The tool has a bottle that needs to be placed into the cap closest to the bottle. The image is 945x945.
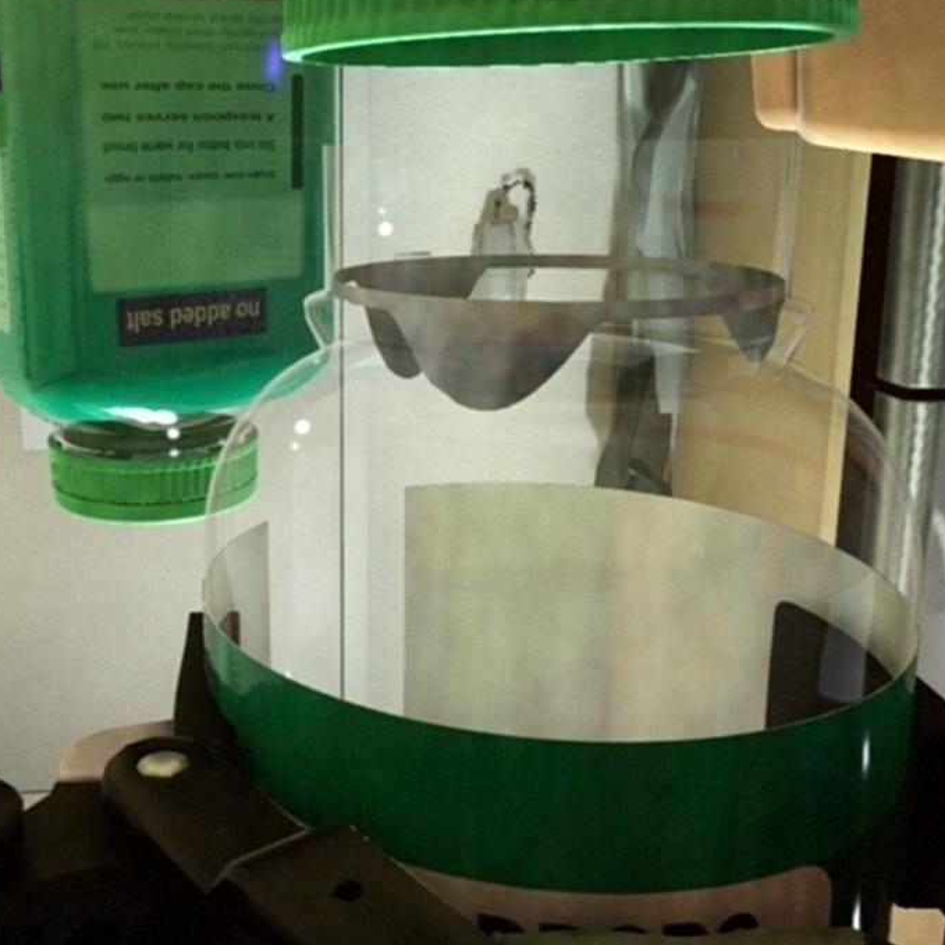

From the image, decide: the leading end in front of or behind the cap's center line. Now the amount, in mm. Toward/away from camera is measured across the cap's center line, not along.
Unclear from this view: probably between 5 mm in front and 6 mm behind. I'd look again from closer, or from another side.
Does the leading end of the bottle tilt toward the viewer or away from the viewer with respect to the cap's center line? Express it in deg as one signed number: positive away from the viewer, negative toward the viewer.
1
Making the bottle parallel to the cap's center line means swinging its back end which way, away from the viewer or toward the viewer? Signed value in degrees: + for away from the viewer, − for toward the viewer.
1
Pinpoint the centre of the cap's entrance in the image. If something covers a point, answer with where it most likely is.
(555, 46)
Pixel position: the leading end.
(552, 141)
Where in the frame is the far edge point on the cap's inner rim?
(554, 59)
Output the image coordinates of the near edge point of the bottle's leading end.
(552, 141)
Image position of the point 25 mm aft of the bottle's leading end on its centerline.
(546, 364)
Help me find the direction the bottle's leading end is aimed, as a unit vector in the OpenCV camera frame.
[-0.02, -0.98, -0.20]
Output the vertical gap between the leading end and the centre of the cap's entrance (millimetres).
10
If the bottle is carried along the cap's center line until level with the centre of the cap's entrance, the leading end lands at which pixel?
(556, 45)
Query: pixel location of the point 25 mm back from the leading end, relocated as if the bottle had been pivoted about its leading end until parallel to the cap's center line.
(544, 364)
